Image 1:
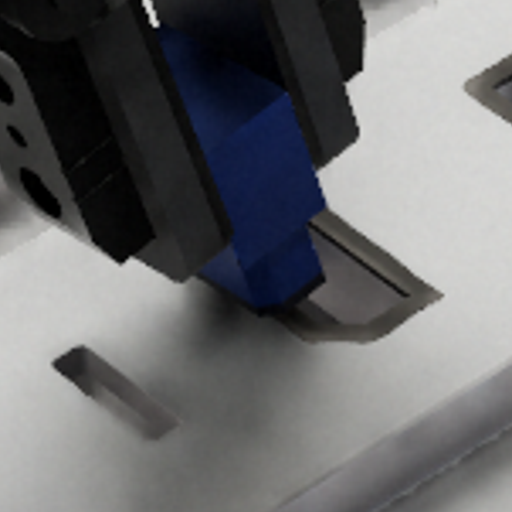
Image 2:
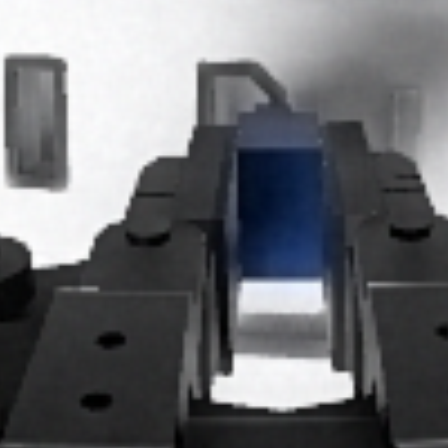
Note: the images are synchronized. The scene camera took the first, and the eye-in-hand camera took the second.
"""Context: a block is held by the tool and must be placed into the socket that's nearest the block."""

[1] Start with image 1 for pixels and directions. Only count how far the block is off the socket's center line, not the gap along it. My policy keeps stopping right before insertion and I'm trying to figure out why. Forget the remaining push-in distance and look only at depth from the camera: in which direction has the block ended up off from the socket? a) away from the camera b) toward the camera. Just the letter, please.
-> b
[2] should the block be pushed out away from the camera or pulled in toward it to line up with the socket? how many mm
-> pushed out away from the camera, 2 mm
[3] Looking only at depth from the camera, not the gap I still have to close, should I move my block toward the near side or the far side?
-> Toward the far side.
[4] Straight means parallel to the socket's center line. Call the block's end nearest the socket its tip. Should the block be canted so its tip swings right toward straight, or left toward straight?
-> Left
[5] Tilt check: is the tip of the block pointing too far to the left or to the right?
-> right
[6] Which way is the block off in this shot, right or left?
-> It's off to the left.
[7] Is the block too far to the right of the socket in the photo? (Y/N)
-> N
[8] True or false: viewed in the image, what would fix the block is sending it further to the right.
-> True
